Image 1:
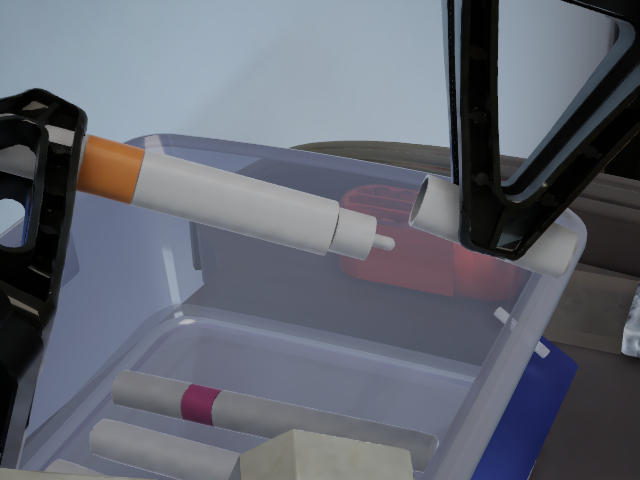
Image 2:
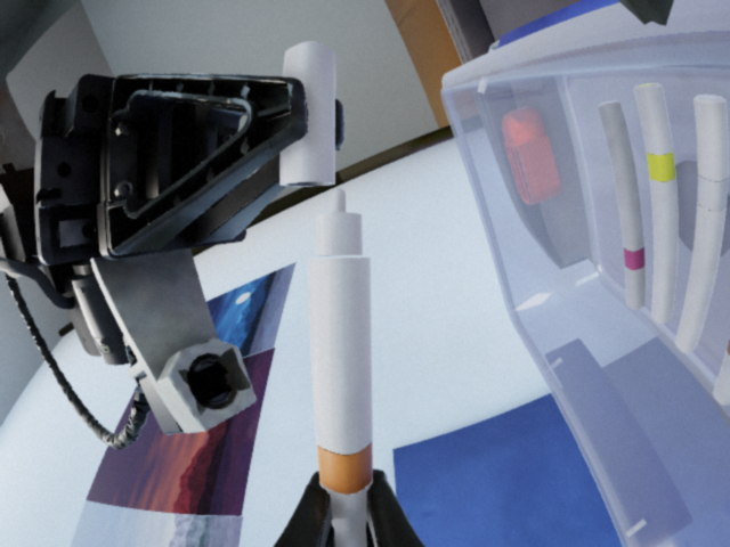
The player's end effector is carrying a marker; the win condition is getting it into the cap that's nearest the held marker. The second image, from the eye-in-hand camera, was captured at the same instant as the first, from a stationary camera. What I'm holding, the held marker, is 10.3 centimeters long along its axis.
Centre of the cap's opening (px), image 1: [419, 200]
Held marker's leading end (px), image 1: [394, 245]
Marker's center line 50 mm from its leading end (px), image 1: [182, 189]
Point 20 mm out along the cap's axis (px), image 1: [338, 169]
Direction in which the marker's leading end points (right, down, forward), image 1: [0.95, 0.25, 0.18]
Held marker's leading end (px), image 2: [339, 188]
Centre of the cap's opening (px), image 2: [307, 184]
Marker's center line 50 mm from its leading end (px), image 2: [343, 404]
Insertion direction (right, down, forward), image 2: [-0.01, -0.98, -0.18]
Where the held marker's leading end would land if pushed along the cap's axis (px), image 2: [339, 180]
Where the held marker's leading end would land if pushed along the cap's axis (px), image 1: [402, 248]
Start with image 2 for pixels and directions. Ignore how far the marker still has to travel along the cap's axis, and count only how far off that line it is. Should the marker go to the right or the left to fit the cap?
It should go to the left.
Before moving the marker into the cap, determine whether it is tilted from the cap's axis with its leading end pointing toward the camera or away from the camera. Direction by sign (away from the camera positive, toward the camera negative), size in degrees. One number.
8.0
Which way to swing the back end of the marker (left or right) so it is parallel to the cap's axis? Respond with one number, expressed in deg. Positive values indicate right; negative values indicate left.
0.5
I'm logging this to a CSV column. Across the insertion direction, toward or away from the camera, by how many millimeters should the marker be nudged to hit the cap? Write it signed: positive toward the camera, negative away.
-9
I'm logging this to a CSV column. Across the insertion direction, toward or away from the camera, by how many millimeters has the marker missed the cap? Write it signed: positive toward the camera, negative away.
9
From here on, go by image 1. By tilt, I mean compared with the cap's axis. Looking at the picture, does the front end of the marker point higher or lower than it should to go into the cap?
higher
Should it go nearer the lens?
No
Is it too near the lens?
Yes
